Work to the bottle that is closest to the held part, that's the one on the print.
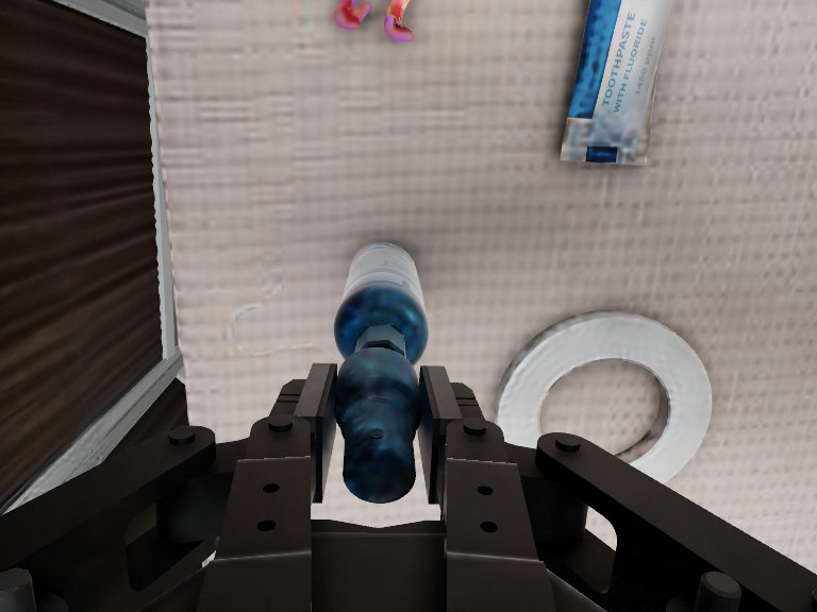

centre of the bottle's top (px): (380, 365)
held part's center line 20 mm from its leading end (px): (376, 420)
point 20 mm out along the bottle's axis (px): (378, 390)
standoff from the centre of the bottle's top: 23 mm
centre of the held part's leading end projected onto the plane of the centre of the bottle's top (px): (379, 352)

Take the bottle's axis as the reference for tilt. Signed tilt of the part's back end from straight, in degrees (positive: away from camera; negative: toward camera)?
+8°

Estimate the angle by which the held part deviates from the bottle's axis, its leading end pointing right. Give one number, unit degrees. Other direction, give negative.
-1

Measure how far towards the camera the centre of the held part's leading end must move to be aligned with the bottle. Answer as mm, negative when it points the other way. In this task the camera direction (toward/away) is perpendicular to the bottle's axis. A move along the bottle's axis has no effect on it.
-5

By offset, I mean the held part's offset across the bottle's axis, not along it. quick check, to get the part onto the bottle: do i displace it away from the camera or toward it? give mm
away from the camera, 5 mm
